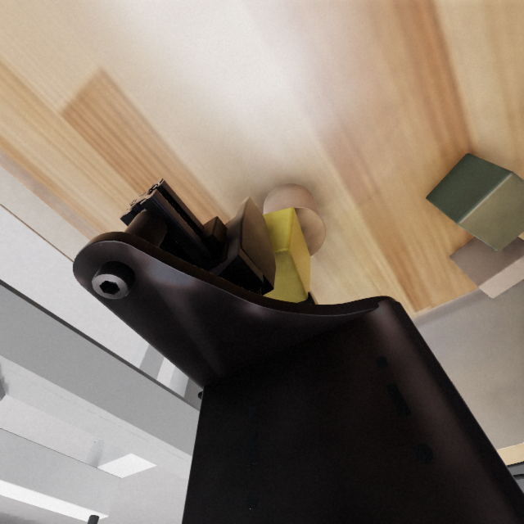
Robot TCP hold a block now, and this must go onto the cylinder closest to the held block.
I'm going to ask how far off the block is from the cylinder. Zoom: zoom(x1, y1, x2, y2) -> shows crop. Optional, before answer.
zoom(150, 140, 340, 330)
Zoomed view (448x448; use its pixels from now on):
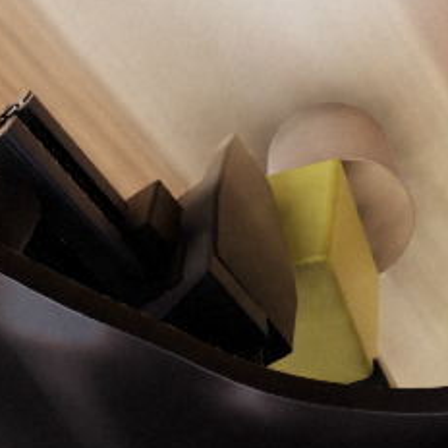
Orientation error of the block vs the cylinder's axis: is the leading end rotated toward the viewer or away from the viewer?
toward
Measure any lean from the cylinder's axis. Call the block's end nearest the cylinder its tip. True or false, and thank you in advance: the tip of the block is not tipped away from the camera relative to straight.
True
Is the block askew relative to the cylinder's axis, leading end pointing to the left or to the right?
right
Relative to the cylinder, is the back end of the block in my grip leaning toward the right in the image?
No
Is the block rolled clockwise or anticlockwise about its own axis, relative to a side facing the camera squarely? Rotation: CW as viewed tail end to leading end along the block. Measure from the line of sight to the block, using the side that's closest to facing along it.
anticlockwise
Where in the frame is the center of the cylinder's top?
(342, 227)
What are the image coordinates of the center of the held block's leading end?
(285, 236)
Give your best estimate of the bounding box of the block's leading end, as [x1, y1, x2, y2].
[185, 154, 380, 304]
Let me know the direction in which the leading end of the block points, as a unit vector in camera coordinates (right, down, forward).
[0.14, -0.64, 0.75]
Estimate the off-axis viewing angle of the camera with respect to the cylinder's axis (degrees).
30 deg
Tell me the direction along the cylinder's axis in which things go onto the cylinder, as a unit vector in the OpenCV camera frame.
[-0.01, -0.57, 0.82]
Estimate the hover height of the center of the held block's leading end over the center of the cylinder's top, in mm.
4 mm
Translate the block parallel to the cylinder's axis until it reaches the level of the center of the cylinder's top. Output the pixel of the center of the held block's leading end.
(284, 227)
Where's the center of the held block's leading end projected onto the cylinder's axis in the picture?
(344, 236)
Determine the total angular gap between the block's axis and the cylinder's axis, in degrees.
10 deg
